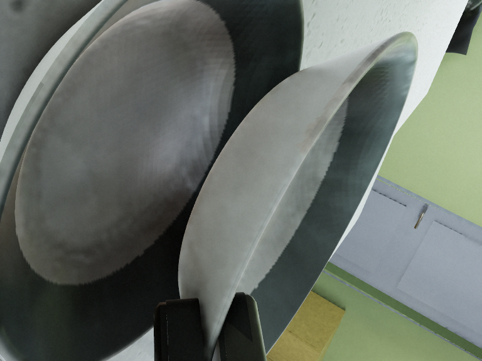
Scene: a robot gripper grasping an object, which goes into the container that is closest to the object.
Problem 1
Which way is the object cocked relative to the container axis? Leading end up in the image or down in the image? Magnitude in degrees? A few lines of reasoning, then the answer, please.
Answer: Leading end at (249, 185)
20 mm back along its center line: (322, 225)
If it were straight, that would be at (323, 225)
The difference has a component of 0.3 px down in the image
At about 4.42 px/mm, that's 0.3 / 4.42 = 0.1 mm
Its back end leans asin(0.1 / 20) = 0° that way
So: 0°

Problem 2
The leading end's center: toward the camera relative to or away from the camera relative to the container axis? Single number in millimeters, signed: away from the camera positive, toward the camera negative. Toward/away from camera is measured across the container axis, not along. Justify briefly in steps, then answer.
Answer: Leading end at (249, 185), container at (188, 172)
Gap along the axis ≈ 4.9 mm
Pushed straight in, it lands at (232, 176)
Its miss has a component of 40.3 px away from the camera
Scale that way ≈ 1.78 px/mm
Offset = 40.3 / 1.78 = 22.6 mm
So: 22.6
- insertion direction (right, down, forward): [-0.83, -0.45, 0.34]
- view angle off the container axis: 64°
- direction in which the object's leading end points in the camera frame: [-0.83, -0.45, 0.34]
